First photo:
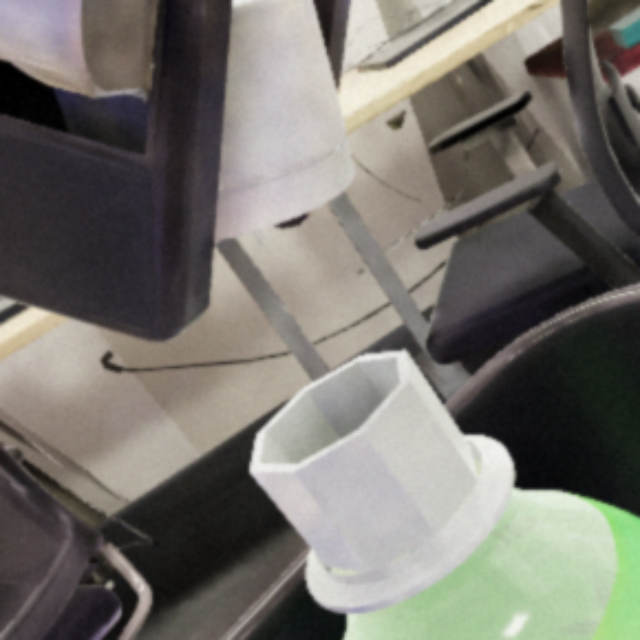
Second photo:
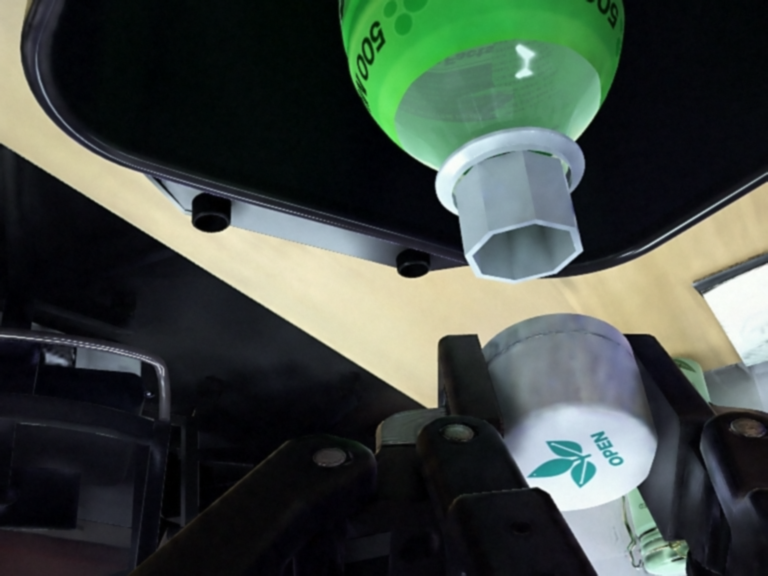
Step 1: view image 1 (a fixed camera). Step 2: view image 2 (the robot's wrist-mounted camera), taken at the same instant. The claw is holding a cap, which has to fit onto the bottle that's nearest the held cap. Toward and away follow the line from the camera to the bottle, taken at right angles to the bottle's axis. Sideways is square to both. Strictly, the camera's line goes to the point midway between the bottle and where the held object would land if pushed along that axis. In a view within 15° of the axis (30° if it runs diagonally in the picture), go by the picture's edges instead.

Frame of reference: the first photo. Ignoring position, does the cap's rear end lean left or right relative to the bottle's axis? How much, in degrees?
18 degrees right

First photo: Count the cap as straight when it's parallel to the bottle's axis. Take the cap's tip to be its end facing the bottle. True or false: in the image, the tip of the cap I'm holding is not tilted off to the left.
False

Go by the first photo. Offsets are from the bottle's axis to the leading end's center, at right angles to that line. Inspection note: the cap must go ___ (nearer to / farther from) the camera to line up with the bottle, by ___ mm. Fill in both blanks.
Farther from, 2.6 mm

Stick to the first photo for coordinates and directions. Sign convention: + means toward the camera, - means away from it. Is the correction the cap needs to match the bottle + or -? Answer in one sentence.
The correction is -.

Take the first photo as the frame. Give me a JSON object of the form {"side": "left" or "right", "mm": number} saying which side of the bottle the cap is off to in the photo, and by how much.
{"side": "right", "mm": 4.3}

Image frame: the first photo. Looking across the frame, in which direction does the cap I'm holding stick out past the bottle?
To the right.

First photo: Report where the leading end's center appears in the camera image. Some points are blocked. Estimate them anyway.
(225, 201)

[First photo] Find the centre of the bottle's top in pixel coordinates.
(329, 408)

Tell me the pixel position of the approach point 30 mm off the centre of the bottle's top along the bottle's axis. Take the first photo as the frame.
(182, 208)

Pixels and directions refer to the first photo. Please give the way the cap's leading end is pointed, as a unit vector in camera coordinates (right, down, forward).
[0.15, 0.88, 0.46]

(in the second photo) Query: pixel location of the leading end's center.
(551, 370)

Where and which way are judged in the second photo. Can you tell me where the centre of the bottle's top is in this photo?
(524, 253)

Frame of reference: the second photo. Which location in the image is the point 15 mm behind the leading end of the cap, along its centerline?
(564, 435)

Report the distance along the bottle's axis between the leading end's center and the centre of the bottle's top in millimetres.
28.5 mm

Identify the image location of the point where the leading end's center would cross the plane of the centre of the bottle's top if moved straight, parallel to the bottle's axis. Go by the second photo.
(525, 240)

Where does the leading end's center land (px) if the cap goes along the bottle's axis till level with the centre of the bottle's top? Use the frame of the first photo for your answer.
(362, 394)
